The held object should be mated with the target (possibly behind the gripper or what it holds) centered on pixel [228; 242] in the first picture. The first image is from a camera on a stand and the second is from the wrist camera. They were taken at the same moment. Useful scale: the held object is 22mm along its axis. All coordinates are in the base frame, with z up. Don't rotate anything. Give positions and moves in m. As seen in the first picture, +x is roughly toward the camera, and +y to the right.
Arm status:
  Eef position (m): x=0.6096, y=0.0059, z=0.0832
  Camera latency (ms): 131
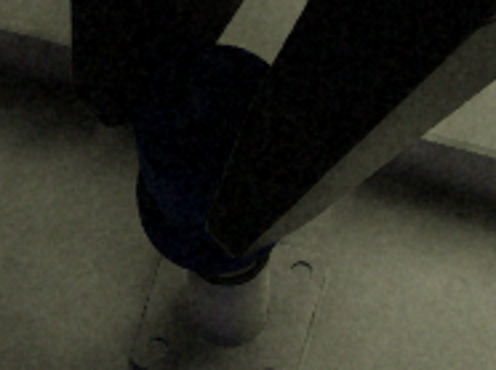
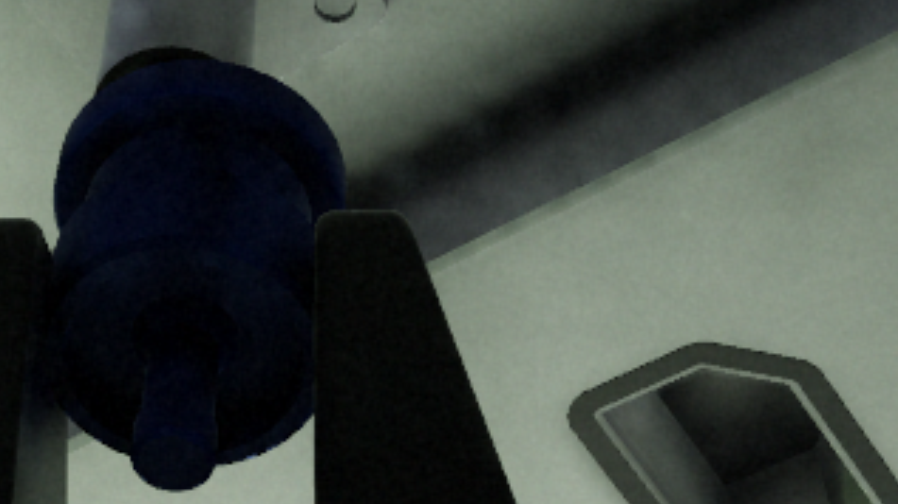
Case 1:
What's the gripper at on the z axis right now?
0.0832 m

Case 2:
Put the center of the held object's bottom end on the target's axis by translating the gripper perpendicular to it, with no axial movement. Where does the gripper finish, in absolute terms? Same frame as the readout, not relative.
x=0.6111, y=0.0069, z=0.0832

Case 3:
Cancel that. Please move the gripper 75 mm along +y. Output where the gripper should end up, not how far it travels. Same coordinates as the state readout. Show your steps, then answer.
Now at x=0.6096, y=0.0059, z=0.0832
Move by x=0.0000, y=0.0750, z=0.0000
x: 0.6096 + 0.0000 = 0.6096
y: 0.0059 + 0.0750 = 0.0809
z: 0.0832 + 0.0000 = 0.0832
Answer: x=0.6096, y=0.0809, z=0.0832
